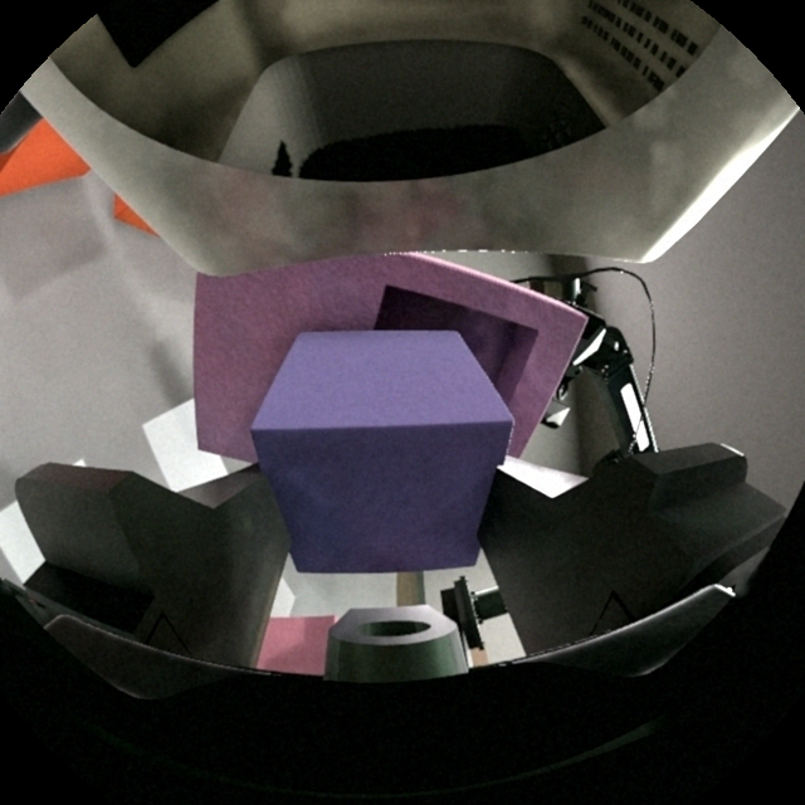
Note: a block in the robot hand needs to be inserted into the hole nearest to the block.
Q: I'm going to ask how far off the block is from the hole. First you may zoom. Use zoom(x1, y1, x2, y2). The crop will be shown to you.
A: zoom(200, 170, 620, 590)
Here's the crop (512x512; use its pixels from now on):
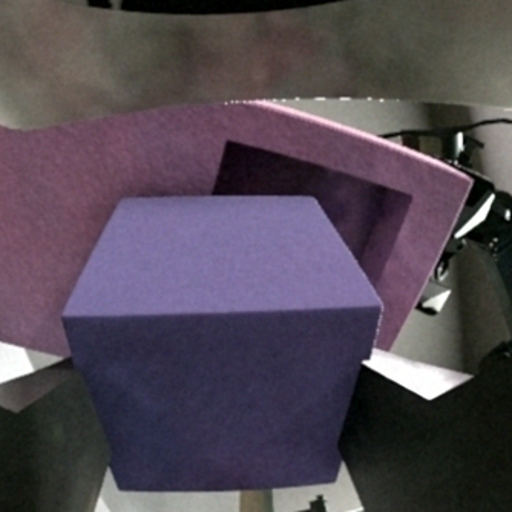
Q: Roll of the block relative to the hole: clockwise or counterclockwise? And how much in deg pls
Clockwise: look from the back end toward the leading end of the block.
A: 14° counterclockwise
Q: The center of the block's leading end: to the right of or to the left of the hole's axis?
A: left
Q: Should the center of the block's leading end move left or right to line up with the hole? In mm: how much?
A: 26 mm right
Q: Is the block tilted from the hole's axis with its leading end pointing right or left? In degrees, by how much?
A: 0°
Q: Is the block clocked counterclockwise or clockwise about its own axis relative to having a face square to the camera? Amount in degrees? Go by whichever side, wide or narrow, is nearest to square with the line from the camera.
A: 1° clockwise
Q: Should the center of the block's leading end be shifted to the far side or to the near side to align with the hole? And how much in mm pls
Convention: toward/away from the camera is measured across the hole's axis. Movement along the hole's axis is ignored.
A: 2 mm to the near side
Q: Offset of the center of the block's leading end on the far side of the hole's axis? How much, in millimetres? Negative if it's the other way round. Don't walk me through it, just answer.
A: 2
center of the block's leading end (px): (220, 282)
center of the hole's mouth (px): (297, 259)
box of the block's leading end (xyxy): [120, 195, 318, 353]
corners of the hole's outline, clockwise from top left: (226, 139), (417, 196), (347, 350), (181, 320)
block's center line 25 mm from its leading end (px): (222, 327)
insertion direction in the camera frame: [-0.07, -0.50, 0.87]
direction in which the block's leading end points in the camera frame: [-0.07, -0.50, 0.86]
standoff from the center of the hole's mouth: 1 mm
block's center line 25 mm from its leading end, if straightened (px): (221, 326)
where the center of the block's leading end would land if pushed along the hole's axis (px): (220, 280)
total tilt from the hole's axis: 1°
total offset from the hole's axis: 26 mm
